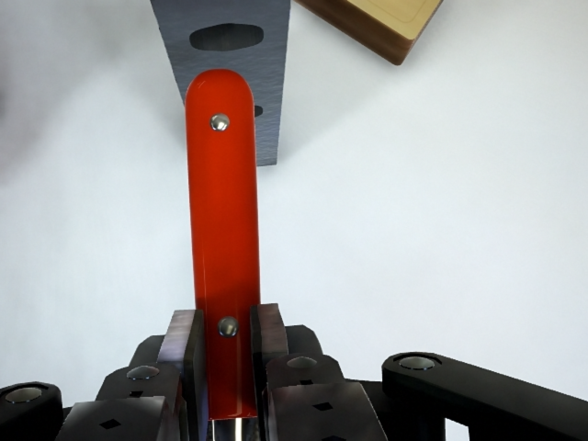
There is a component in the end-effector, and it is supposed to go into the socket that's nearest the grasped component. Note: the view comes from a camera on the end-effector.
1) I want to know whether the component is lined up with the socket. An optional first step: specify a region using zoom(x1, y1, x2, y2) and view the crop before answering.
zoom(60, 0, 400, 340)
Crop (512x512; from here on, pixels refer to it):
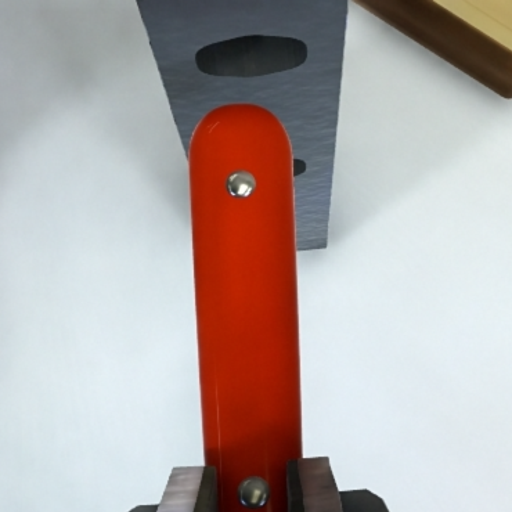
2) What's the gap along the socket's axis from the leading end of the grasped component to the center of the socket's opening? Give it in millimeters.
12 mm
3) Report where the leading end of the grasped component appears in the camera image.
(238, 107)
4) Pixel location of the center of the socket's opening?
(251, 56)
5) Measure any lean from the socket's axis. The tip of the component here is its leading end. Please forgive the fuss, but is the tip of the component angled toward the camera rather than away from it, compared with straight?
No
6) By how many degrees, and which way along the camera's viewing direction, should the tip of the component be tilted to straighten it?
6° toward the camera
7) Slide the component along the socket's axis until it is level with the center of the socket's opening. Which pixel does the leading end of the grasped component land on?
(232, 43)
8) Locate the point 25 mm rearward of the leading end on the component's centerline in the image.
(244, 241)
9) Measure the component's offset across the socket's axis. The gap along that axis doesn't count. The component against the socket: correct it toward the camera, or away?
away
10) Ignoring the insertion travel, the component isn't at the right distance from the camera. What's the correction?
Move it farther from the camera.
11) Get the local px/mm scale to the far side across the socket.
2.5
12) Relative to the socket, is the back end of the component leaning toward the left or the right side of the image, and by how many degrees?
Toward the left side, 3 degrees
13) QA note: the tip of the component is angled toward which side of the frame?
Right
